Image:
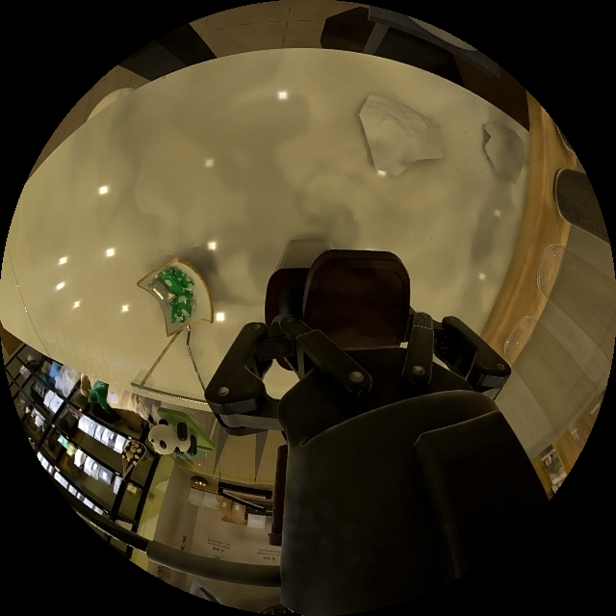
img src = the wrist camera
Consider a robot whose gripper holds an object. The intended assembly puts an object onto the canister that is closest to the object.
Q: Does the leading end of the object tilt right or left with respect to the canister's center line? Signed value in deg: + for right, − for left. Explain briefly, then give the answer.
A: Leading end at (354, 320)
10 mm back along its center line: (356, 329)
If it were straight, that would be at (357, 329)
The difference has a component of 0.2 px left
At about 1.53 px/mm, that's 0.2 / 1.53 = 0.1 mm
Its back end leans asin(0.1 / 10) = 1° that way, so its leading end points right
Answer: 1

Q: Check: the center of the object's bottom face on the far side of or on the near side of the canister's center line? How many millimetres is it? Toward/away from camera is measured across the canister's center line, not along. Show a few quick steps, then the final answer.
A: Leading end at (354, 320), canister at (309, 327)
Gap along the axis ≈ 8.9 mm
Pushed straight on, it lands at (351, 314)
Its miss has a component of 6.4 px to the near side
Scale that way ≈ 1.15 px/mm
Offset = 6.4 / 1.15 = 5.6 mm
Answer: 5.6 mm to the near side

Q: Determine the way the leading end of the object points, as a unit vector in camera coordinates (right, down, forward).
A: [0.01, -0.49, 0.87]

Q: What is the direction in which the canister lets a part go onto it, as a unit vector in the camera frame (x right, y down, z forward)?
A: [0.00, -0.49, 0.87]
